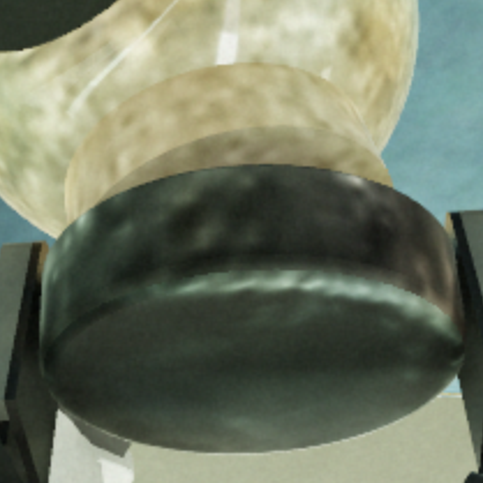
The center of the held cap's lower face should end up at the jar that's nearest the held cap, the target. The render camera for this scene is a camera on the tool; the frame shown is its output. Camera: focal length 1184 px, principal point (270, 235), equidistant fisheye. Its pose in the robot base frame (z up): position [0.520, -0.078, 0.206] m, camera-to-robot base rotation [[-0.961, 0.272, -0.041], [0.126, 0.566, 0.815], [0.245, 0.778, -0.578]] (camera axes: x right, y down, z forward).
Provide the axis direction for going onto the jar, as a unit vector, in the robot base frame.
[0.00, 0.00, -1.00]
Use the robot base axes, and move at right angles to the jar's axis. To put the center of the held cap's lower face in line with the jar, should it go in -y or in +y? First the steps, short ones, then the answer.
Move right ≈ -0.1 mm, along [-1.00, -0.02, 0.00]
Move away from the camera ≈ 2.1 mm, along [-0.02, 1.00, 0.00]
y: -0.1 × -0.02 + 2.1 × 1.0 = 2.1 mm
Answer: +y
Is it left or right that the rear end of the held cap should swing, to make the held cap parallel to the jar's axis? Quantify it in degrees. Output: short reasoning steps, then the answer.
Leading end at (249, 283)
10 mm back along its center line: (252, 340)
If it were straight, that would be at (265, 335)
The difference has a component of 13.0 px left
At about 6.57 px/mm, that's 13.0 / 6.57 = 2.0 mm
Its rear end leans asin(2.0 / 10) = 12° that way, so its leading end points right
Answer: 12° right
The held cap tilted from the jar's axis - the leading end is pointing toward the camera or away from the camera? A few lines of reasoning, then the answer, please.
If it were straight, the held cap would be seen about 57° from end-on
It's seen about 60° from end-on
Its rear end leans 60 - 57 = 3° away from the camera, so its leading end points toward the camera
Answer: Toward
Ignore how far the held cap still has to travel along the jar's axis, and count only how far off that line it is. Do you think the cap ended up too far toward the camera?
Yes
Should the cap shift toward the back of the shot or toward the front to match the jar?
Toward the back
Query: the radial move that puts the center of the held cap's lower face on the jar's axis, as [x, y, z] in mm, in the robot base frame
[0.0, 2.1, 0.0]
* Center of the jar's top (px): (236, 240)
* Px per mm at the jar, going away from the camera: 3.6
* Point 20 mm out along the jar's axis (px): (266, 342)
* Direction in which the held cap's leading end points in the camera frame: [-0.06, -0.85, 0.53]
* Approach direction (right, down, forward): [-0.24, -0.78, 0.58]
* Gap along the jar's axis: 10.0 mm
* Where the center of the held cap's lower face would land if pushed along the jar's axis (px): (234, 233)
